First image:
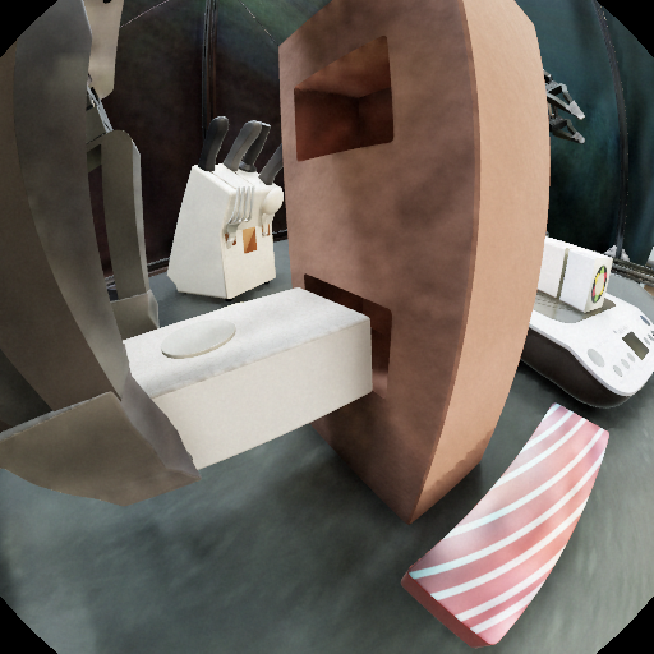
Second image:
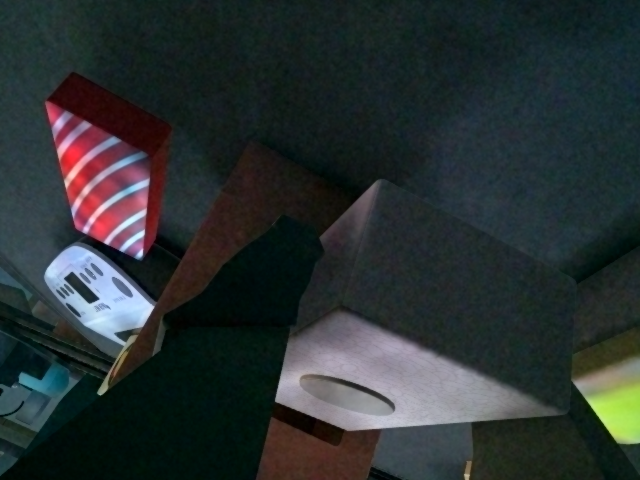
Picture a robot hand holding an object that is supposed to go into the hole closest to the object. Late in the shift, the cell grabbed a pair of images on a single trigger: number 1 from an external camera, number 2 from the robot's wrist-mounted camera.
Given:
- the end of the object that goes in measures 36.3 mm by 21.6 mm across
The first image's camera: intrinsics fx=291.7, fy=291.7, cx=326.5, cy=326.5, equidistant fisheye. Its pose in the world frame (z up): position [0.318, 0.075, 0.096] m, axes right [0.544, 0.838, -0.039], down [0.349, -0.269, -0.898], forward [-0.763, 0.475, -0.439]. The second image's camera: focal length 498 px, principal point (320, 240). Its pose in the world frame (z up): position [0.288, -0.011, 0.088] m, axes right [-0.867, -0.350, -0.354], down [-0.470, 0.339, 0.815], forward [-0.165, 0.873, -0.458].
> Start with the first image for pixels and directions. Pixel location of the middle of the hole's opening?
(340, 329)

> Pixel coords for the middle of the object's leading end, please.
(332, 333)

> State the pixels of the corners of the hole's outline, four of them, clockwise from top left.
(303, 272), (392, 310), (385, 400), (308, 341)

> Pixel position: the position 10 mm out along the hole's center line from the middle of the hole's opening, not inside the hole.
(310, 340)

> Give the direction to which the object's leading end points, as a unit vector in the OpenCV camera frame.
[0.84, -0.29, 0.45]

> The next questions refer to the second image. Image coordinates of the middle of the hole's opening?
(289, 369)

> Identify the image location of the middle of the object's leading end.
(300, 366)

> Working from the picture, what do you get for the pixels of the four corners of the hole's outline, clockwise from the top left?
(241, 294), (368, 357), (338, 447), (198, 383)

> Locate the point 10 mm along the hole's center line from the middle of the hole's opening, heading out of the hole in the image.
(301, 365)

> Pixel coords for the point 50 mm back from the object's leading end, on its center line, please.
(395, 326)

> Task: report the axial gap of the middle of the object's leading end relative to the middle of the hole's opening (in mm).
1.3 mm

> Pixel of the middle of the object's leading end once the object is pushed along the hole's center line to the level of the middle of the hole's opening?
(298, 367)

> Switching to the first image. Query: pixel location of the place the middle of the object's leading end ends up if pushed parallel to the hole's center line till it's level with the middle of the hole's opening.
(336, 332)

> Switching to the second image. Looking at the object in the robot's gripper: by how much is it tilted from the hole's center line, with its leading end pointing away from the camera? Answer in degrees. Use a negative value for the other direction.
-2

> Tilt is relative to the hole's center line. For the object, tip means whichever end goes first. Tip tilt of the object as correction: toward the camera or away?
As correction, the tip should be tilted 2° away from the camera.

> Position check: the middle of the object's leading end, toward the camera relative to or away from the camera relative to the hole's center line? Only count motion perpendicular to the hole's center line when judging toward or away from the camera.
Away

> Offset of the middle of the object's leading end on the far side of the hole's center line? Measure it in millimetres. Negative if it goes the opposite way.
2.7

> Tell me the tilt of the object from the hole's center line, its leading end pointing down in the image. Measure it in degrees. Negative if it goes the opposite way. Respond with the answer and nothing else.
1

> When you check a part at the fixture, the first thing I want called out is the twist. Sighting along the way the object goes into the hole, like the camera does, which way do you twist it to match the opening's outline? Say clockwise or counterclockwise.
clockwise

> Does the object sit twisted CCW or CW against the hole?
It sits twisted 3° CCW.
